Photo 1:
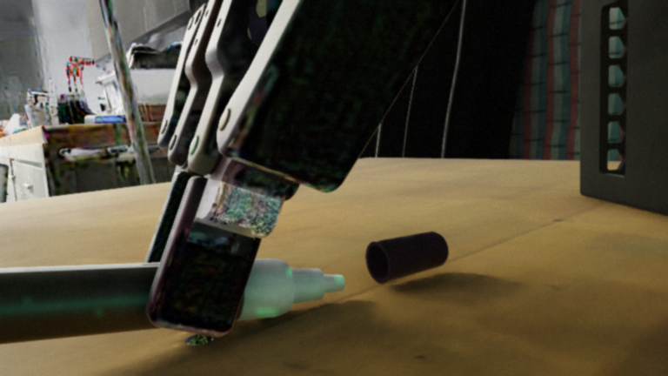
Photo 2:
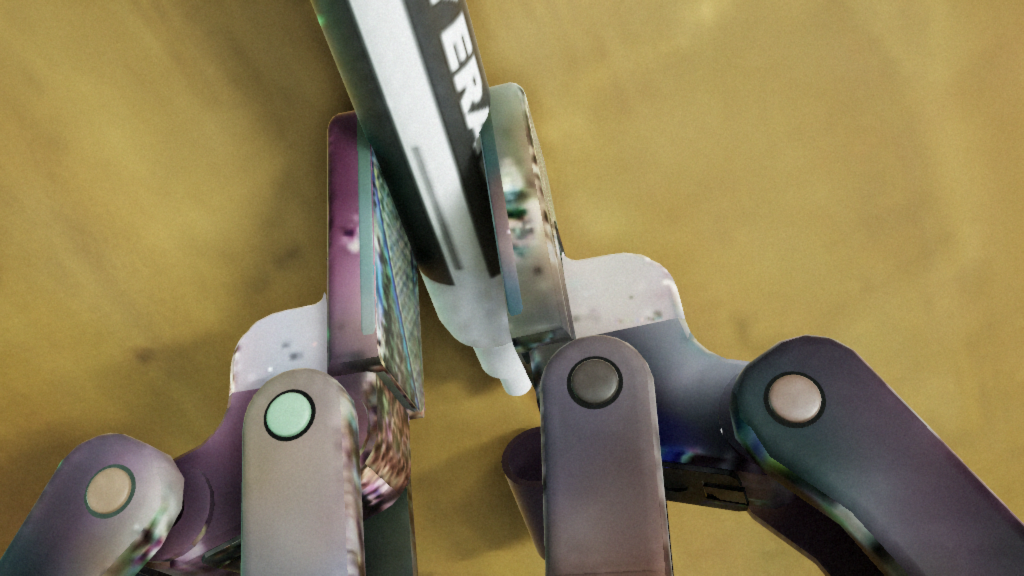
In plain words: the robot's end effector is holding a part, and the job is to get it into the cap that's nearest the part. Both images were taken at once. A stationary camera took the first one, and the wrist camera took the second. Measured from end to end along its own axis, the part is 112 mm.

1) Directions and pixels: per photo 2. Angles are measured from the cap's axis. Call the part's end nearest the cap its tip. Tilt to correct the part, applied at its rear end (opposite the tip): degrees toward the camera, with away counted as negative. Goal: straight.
-9°
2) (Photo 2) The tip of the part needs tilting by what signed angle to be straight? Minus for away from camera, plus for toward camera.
+9°
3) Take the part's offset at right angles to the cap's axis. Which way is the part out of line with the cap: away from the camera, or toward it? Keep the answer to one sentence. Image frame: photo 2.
It is out of line away from the camera.
